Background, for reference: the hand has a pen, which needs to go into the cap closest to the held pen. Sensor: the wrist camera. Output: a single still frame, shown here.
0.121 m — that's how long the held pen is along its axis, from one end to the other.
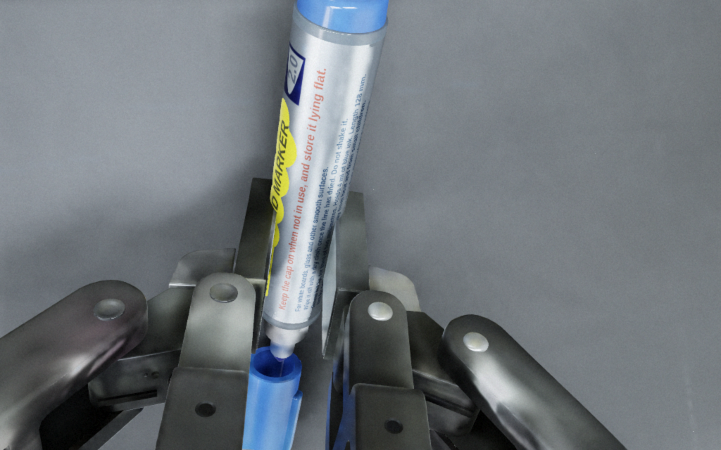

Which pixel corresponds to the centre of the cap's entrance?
[273, 363]
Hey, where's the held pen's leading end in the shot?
[279, 359]
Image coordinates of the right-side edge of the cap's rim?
[295, 366]
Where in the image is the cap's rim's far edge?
[276, 350]
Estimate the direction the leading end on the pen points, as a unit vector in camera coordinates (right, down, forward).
[-0.19, 0.71, 0.67]
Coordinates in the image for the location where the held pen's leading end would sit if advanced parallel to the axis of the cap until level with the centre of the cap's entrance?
[279, 364]
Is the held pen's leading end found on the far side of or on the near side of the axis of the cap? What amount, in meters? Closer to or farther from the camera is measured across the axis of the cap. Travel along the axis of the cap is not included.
near side, 0.0001 m
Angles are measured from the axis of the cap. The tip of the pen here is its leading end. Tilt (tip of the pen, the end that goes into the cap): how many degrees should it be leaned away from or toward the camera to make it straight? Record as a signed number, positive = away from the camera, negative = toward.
-18°
